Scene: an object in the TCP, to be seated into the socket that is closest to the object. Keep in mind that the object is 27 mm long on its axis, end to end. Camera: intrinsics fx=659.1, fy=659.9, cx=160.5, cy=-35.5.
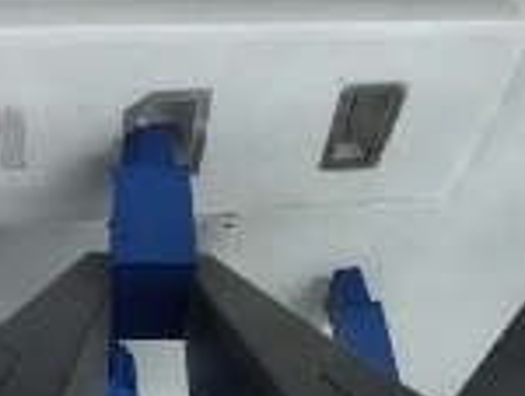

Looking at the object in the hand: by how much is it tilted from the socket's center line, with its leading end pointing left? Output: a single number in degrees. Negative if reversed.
-4
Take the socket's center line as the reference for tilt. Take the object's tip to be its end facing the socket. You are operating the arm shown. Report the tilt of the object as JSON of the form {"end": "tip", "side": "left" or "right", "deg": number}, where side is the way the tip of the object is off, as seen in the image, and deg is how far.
{"end": "tip", "side": "right", "deg": 4}
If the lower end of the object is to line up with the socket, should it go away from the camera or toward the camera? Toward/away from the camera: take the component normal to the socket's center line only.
Toward
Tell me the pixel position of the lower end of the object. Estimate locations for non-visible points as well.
[146, 158]
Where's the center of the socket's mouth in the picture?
[164, 136]
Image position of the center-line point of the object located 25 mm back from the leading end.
[149, 293]
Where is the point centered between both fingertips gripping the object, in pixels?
[154, 272]
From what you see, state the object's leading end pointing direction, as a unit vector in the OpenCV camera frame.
[-0.04, -0.55, 0.83]
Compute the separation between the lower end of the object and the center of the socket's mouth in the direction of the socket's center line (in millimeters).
1.5 mm
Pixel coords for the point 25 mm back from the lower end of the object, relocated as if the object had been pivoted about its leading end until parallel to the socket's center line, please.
[161, 295]
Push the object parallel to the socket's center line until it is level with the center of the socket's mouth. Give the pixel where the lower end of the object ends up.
[145, 151]
